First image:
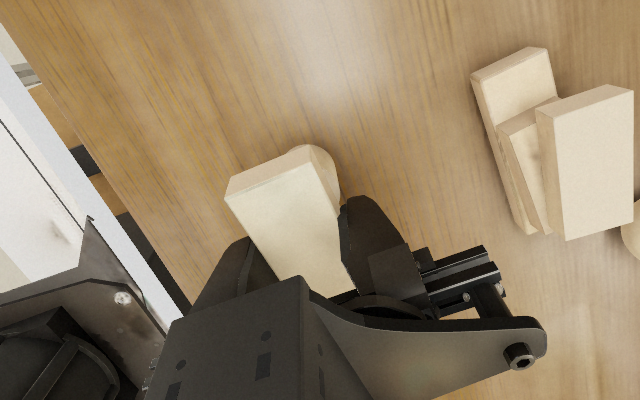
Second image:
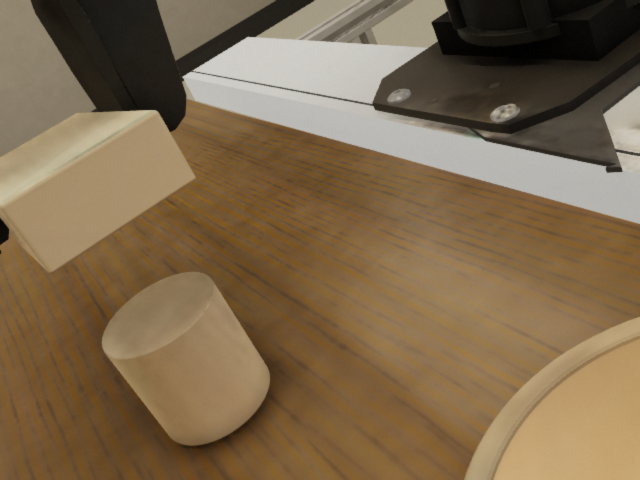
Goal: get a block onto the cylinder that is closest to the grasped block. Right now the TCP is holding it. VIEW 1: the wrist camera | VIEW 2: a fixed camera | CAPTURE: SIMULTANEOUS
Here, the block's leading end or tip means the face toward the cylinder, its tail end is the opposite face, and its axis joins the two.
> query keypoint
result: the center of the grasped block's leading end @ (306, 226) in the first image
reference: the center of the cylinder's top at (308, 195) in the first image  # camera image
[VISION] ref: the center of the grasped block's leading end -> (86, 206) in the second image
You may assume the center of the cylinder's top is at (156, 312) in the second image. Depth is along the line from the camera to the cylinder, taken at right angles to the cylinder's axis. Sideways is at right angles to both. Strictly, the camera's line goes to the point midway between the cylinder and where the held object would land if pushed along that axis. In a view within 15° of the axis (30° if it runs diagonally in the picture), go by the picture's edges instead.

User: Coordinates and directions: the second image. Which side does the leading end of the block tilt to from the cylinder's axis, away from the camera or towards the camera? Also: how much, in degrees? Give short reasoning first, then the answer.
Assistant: If it were straight, the block would be seen about 73° from end-on
It's seen about 78° from end-on
Its tail end leans 78 - 73 = 5° away from the camera, so its leading end points towards the camera
=> Towards, 5 deg

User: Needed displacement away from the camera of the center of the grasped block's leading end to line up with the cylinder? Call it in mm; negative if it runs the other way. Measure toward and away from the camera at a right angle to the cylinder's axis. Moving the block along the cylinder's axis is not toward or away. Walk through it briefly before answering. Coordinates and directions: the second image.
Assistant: The second image: leading end at (86, 206), cylinder at (156, 312)
The first image: leading end at (306, 226), cylinder at (308, 195)
Let g be the gap along the axis, d the offset away from the second image's camera, and s the offset to the right in the second image
s ≈ 0.3 mm
In the second image it looks 26.4 mm out along the axis: 0.89 g + 0.45 d = 26.4
In the first image it looks 11.7 mm out along the axis: 0.43 g + 0.86 d + 0.26 s = 11.7
Solving: g = 30.6 mm, d = -1.8 mm
=> 1.8

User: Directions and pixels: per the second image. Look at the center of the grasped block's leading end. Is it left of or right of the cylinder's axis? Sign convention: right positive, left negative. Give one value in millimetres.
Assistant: 0.3
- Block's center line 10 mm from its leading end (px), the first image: (306, 243)
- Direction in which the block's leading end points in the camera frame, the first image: [-0.05, -0.52, 0.85]
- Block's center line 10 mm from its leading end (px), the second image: (59, 166)
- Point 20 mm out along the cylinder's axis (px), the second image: (110, 244)
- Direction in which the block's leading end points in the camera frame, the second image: [0.43, 0.81, 0.39]
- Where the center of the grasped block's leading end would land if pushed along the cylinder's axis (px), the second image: (160, 314)
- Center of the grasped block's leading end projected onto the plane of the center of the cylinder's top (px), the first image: (306, 192)

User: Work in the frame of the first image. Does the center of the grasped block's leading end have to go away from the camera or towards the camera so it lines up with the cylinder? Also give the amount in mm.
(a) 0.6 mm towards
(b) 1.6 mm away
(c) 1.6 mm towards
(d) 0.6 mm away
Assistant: b

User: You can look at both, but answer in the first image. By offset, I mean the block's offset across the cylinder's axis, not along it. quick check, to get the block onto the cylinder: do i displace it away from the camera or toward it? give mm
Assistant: away from the camera, 1.6 mm
